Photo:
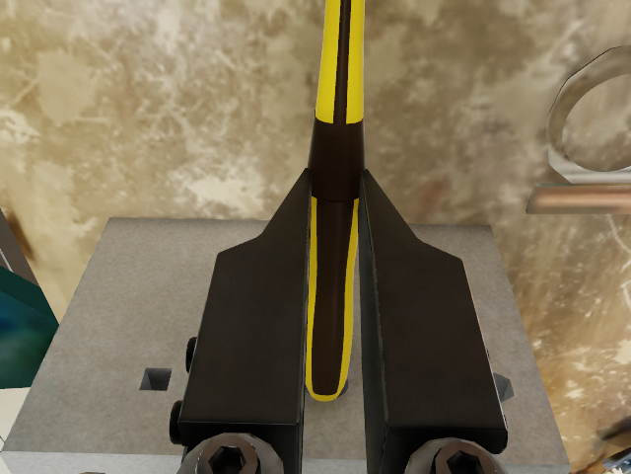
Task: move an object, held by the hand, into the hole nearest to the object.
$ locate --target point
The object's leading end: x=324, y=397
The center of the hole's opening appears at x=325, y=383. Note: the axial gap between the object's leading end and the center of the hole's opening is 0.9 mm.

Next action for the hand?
Shift the object 0.51 cm away from the viewer. Then slide it straight in.
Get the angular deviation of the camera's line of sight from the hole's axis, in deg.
36.4°
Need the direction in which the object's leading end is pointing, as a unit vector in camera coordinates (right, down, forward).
[-0.02, 0.78, 0.62]
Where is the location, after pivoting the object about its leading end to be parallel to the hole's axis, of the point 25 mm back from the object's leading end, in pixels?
x=326, y=332
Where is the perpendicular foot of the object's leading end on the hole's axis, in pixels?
x=325, y=380
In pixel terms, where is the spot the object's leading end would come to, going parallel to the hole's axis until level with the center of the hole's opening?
x=324, y=399
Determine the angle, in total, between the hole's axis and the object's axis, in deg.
1.3°
